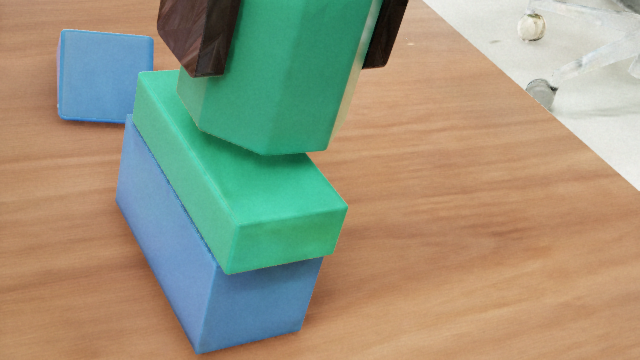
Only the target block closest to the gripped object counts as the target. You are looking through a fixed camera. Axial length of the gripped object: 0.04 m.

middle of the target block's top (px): x=238, y=134
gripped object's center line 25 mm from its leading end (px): x=285, y=13
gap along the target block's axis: 5.4 mm
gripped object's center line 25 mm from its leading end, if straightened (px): x=284, y=14
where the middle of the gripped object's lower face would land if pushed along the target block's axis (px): x=257, y=126
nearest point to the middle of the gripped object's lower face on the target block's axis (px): x=242, y=115
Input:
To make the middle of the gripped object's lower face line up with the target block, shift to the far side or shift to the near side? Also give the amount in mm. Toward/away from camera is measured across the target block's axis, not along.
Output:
near side, 5.6 mm
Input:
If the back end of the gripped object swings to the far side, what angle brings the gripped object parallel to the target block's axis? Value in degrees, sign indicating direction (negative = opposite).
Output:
-0.5
